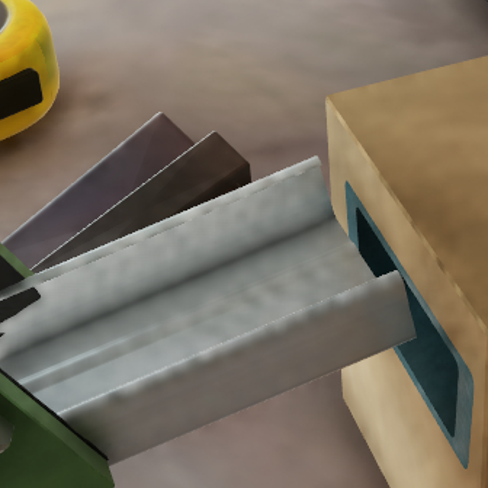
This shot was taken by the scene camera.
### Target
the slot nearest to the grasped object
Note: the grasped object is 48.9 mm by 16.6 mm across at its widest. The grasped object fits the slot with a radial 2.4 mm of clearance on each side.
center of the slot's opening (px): [403, 319]
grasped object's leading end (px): [364, 243]
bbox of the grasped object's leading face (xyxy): [315, 153, 420, 345]
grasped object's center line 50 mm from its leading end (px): [131, 342]
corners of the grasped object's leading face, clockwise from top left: [315, 153], [402, 277], [420, 345], [333, 215]
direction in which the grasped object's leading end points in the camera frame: [0.92, -0.39, -0.01]
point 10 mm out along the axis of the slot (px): [356, 331]
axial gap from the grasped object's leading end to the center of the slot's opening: 4 mm
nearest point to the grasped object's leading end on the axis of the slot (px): [382, 324]
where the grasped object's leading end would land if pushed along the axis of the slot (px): [386, 238]
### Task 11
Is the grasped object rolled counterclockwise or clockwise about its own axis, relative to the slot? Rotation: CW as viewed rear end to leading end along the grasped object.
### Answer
counterclockwise
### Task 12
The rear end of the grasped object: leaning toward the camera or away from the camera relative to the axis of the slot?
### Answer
away
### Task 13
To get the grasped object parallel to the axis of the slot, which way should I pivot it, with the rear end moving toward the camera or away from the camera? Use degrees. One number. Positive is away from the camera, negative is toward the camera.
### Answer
-6
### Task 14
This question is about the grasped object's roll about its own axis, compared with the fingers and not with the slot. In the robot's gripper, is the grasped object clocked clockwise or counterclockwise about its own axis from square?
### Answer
counterclockwise
